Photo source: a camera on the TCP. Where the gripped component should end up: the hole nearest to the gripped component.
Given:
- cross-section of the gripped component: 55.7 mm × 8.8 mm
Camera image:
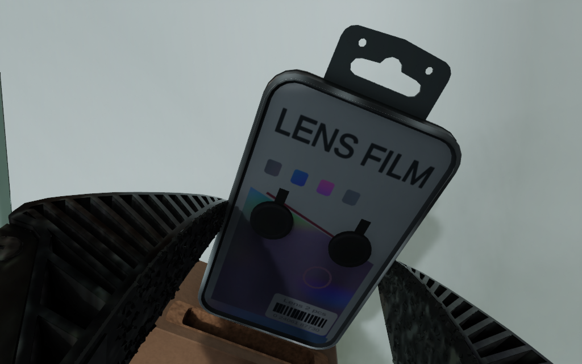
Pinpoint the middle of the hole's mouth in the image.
(250, 338)
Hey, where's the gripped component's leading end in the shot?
(263, 324)
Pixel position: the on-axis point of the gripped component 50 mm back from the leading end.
(312, 226)
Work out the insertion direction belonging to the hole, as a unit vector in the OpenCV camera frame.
[-0.38, 0.87, 0.31]
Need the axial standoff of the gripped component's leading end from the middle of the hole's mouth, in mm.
11 mm
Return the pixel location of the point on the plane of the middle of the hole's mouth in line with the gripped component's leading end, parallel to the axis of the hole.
(253, 345)
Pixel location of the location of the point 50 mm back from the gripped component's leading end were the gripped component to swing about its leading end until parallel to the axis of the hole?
(315, 215)
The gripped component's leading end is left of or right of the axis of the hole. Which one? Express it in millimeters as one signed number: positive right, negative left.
2
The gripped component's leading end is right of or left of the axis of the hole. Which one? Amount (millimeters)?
Right, 2 mm
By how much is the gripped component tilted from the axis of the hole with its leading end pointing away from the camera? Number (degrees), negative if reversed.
8.9
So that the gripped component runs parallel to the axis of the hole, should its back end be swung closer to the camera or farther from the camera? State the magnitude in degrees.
Farther, 8.9°
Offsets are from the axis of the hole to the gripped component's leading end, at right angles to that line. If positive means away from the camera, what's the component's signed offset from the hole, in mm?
-2 mm
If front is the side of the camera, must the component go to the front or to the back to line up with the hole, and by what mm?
To the back, 2 mm.
